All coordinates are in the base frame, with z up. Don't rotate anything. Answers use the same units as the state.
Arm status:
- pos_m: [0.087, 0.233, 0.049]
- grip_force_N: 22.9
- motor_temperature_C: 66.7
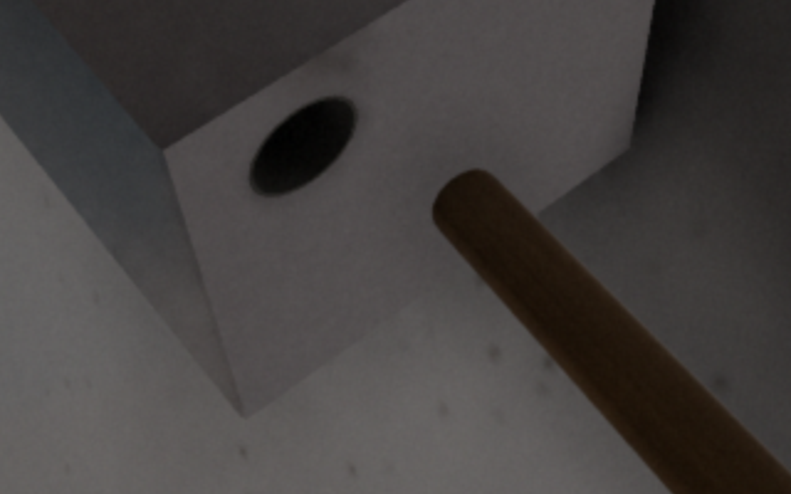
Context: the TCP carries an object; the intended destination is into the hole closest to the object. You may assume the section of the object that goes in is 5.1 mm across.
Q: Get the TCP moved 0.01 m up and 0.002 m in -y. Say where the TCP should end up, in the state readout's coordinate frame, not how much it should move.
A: [0.087, 0.231, 0.059]
